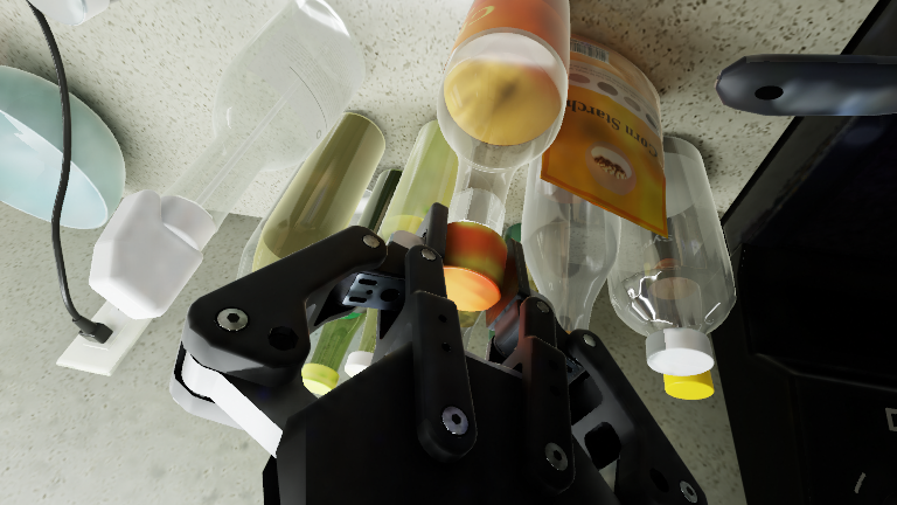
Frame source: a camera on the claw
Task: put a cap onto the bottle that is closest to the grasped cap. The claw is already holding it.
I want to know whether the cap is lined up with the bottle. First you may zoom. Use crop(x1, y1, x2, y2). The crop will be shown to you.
crop(430, 190, 550, 310)
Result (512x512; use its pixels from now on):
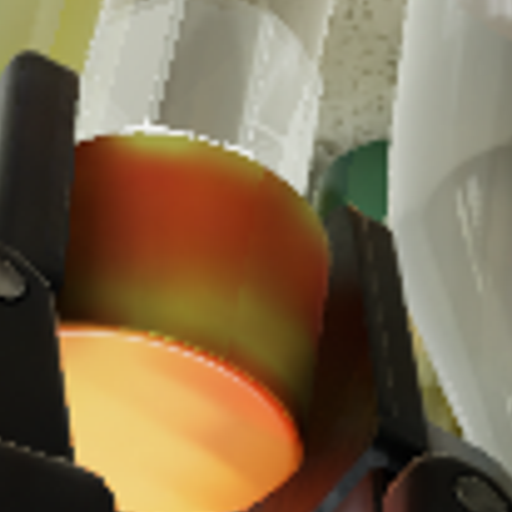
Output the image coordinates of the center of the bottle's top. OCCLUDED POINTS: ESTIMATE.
(170, 215)
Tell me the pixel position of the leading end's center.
(174, 233)
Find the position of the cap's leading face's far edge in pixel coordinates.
(154, 321)
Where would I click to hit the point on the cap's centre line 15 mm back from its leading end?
(143, 361)
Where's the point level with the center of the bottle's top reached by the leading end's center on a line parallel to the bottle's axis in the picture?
(178, 213)
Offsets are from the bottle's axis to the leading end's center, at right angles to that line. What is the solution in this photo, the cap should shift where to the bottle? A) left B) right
A
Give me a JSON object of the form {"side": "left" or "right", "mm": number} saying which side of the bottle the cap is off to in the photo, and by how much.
{"side": "right", "mm": 1}
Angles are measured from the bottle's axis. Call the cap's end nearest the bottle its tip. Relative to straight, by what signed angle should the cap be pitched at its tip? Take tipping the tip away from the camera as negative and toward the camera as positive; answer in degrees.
-2°
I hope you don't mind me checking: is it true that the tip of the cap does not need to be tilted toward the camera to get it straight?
Yes
